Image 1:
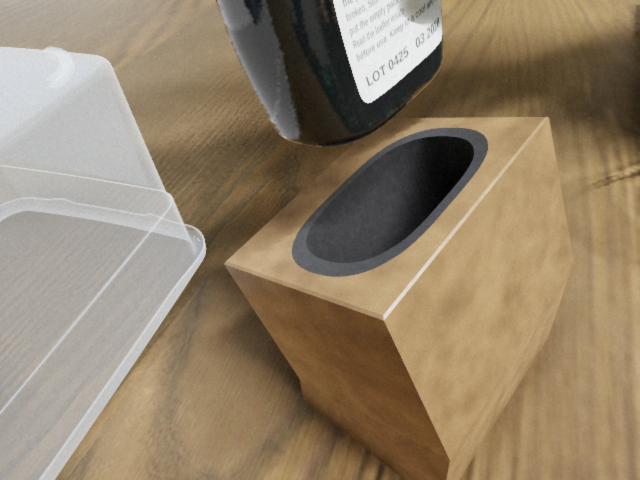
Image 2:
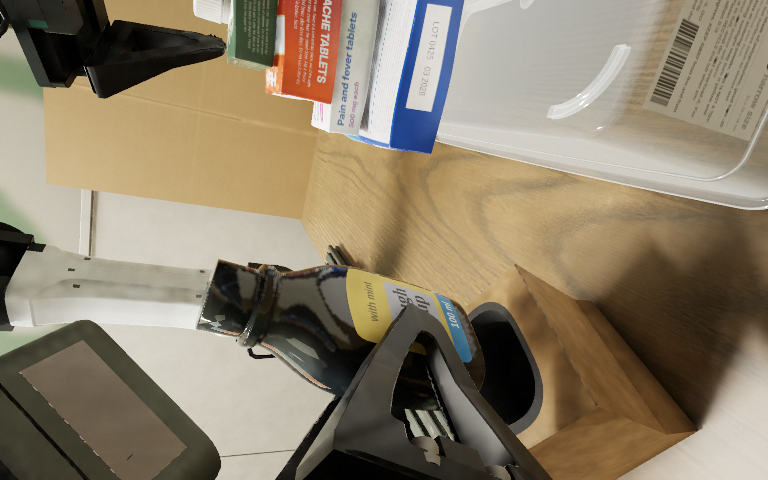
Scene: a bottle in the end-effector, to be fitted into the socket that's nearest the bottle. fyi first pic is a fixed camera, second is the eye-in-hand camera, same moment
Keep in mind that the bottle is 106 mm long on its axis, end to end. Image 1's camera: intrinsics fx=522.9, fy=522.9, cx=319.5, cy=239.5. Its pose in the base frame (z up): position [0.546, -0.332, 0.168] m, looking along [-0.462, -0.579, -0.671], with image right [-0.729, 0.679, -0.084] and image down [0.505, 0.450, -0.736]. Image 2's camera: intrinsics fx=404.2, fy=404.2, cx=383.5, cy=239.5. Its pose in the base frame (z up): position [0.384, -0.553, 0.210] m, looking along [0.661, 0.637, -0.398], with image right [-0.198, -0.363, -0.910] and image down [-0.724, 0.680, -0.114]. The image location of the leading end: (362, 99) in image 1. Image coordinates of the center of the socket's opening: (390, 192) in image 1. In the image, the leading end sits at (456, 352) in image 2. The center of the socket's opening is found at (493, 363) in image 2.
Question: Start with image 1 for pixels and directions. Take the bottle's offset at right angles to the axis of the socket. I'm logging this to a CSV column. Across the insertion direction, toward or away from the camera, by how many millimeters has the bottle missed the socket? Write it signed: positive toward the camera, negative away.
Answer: -2.4

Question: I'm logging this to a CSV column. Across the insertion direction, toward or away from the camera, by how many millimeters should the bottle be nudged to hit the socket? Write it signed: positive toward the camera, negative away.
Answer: 2.4

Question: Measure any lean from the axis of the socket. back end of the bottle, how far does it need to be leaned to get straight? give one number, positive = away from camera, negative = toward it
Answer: +5.3°

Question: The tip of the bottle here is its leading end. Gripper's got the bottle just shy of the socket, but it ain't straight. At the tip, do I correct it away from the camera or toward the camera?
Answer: Toward

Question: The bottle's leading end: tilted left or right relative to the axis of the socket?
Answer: Left

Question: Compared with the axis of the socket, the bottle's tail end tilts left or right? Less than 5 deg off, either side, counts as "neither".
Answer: Right

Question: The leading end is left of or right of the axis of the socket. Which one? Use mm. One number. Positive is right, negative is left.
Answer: 1.9
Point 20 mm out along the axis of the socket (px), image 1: (366, 130)
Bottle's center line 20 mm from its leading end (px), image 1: (343, 20)
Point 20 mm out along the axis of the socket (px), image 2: (464, 351)
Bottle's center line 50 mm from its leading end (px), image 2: (356, 328)
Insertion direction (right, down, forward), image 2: [0.78, 0.41, 0.47]
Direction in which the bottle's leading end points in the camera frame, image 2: [0.86, 0.30, 0.42]
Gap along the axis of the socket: 27.1 mm
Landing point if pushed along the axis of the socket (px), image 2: (496, 368)
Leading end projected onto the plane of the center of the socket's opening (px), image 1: (395, 186)
